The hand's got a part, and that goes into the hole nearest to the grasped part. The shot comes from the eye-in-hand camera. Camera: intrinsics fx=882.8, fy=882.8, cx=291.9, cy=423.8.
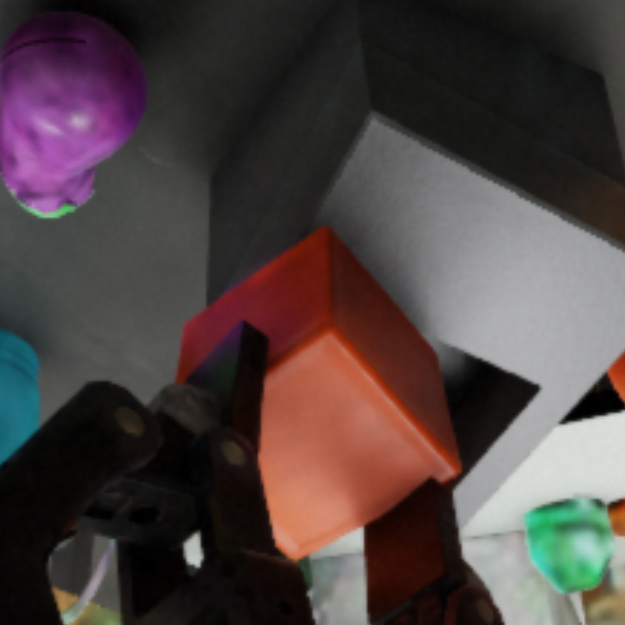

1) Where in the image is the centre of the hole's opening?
[418, 415]

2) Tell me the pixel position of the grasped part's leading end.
[311, 338]

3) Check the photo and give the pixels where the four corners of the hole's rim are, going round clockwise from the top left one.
[387, 315], [543, 387], [444, 501], [299, 442]

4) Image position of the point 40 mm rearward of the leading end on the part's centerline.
[309, 441]

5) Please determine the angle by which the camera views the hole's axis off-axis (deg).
39 deg

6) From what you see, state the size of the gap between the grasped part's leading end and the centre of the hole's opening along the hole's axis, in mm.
0.7 mm

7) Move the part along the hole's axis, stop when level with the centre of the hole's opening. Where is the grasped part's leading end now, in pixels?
[311, 337]

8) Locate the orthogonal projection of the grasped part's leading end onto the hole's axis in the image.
[418, 417]

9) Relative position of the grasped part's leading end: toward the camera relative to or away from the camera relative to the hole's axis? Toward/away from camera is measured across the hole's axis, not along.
toward

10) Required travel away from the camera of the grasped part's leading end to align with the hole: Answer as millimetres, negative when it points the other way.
+28.4

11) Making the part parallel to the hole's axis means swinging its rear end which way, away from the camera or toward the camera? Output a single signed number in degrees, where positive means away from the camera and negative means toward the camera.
0

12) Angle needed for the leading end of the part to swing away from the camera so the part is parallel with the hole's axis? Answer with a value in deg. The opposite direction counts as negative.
0

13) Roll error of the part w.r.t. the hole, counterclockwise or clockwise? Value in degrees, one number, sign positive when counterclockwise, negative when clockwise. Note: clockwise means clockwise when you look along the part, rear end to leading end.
-24

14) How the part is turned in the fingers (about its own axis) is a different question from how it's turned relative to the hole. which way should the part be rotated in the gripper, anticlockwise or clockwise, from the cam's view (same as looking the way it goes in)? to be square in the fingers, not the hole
anticlockwise

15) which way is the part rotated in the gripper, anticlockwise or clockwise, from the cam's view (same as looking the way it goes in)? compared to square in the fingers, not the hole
clockwise
